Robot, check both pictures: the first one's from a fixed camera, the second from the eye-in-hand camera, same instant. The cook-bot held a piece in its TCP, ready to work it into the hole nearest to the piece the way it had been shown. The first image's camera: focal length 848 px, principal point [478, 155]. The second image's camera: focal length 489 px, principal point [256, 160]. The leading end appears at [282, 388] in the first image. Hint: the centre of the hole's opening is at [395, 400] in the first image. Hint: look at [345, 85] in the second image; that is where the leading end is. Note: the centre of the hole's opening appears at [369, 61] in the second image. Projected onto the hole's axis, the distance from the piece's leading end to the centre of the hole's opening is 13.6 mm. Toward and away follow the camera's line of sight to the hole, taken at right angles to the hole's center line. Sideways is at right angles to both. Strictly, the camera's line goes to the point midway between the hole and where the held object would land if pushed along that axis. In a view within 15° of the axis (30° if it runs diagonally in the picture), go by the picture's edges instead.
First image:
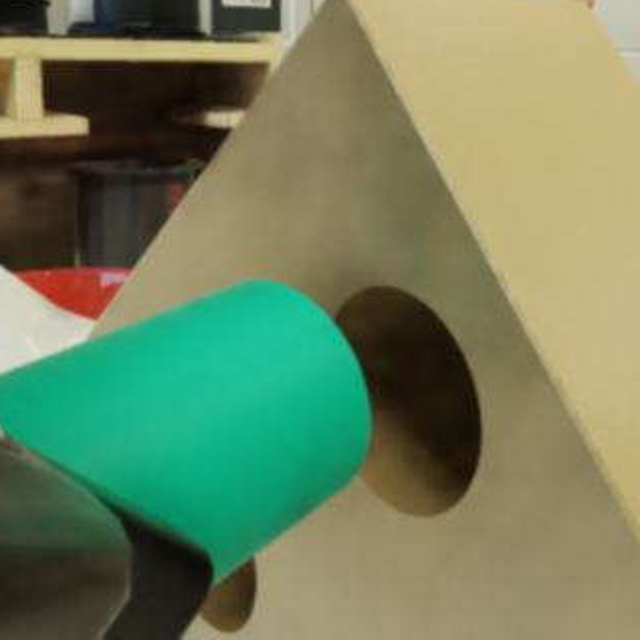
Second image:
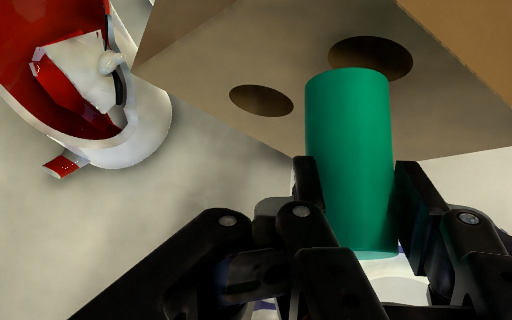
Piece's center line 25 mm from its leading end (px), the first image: [112, 485]
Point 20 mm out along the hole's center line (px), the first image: [270, 447]
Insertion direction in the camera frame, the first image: [0.67, -0.07, 0.74]
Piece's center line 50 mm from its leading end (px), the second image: [351, 222]
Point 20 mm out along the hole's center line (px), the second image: [361, 107]
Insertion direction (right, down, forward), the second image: [0.21, -0.92, 0.34]
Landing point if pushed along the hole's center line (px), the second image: [351, 54]
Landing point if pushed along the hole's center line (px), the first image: [363, 361]

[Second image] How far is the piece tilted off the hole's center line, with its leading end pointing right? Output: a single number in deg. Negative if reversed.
-11

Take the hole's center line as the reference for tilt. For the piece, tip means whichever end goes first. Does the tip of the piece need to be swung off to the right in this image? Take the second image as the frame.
Yes.

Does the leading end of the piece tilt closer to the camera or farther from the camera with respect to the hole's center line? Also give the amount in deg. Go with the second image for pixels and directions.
Closer, 5°

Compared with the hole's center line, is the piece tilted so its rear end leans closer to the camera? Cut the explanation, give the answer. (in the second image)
No

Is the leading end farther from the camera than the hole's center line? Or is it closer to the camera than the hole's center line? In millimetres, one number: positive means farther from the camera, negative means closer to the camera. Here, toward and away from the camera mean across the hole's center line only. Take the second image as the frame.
-3.1

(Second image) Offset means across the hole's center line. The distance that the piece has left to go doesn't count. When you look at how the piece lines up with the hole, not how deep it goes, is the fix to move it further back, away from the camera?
Yes
